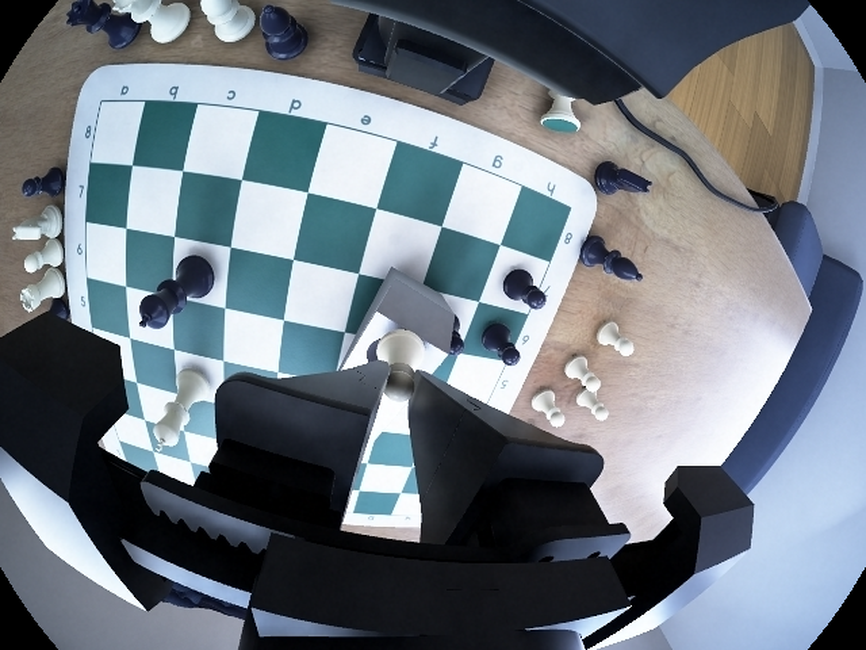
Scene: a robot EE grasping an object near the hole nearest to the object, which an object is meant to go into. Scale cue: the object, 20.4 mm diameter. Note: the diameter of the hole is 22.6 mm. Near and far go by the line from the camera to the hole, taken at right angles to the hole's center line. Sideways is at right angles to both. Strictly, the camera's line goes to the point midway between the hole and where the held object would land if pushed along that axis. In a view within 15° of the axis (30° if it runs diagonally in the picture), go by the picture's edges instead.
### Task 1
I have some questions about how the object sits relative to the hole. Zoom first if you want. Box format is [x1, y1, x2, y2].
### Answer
[350, 270, 500, 420]
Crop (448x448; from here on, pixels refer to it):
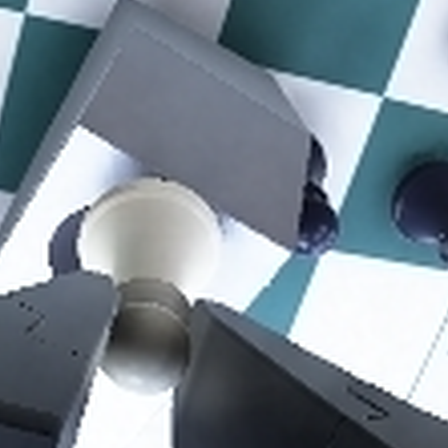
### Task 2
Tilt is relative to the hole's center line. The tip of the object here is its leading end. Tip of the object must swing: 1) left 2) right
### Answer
2
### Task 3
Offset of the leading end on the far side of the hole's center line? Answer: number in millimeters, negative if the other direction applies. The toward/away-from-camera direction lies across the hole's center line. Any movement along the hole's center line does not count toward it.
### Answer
-9.6
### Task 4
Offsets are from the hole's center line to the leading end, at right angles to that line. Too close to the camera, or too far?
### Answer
Too close.
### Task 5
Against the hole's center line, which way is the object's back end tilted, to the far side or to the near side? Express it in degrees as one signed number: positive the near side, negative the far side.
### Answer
6
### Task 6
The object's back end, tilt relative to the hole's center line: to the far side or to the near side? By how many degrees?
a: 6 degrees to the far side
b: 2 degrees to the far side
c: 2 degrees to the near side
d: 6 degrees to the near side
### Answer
d
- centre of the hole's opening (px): (118, 266)
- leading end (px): (150, 237)
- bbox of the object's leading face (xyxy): [80, 175, 220, 295]
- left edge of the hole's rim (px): (49, 239)
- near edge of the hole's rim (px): (139, 209)
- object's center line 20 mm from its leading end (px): (145, 318)
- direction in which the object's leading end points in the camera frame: [-0.05, -0.46, 0.89]
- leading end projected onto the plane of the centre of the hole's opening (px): (154, 225)
